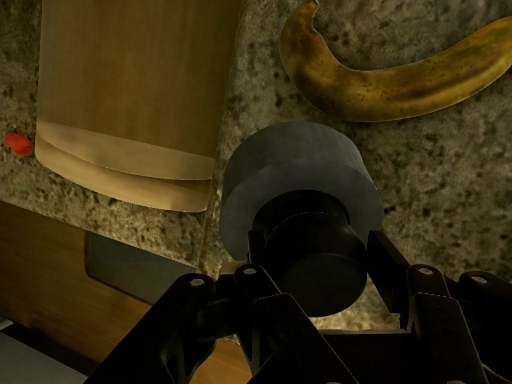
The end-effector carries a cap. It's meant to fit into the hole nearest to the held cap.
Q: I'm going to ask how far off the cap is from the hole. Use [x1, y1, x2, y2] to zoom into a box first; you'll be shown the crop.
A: [210, 150, 400, 340]
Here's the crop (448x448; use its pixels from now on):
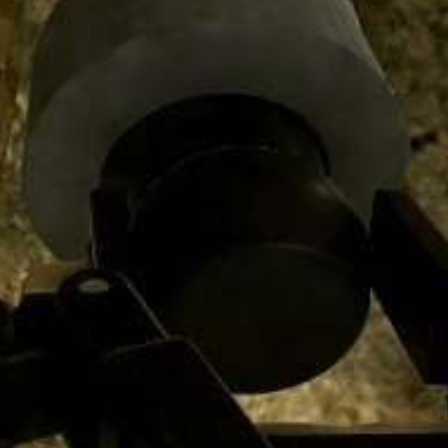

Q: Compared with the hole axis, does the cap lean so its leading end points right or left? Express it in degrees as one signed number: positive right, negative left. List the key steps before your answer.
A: Leading end at [225, 193]
30 mm back along its center line: [247, 280]
If it were straight, that would be at [245, 291]
The difference has a component of 3.4 px right
At about 4.79 px/mm, that's 3.4 / 4.79 = 0.7 mm
Its tail end leans asin(0.7 / 30) = 1° that way, so its leading end points left
So: -1

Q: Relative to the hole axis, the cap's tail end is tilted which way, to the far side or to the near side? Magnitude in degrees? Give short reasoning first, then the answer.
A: Leading end at [225, 193]
30 mm back along its center line: [247, 280]
If it were straight, that would be at [245, 291]
The difference has a component of 10.3 px to the near side
At about 3.08 px/mm, that's 10.3 / 3.08 = 3.3 mm
Its tail end leans asin(3.3 / 30) = 6° that way, so its leading end points to the far side
So: near side, 6°

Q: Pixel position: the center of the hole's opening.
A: [213, 186]

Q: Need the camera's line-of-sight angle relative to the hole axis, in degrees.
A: 44°

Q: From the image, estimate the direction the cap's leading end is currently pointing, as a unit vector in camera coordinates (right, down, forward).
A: [-0.02, -0.50, 0.86]

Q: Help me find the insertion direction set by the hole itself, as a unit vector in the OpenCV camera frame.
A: [-0.02, -0.60, 0.80]

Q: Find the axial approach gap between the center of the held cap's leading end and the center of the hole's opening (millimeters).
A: 3.6 mm

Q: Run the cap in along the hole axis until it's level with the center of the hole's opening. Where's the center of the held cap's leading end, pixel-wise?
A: [223, 183]
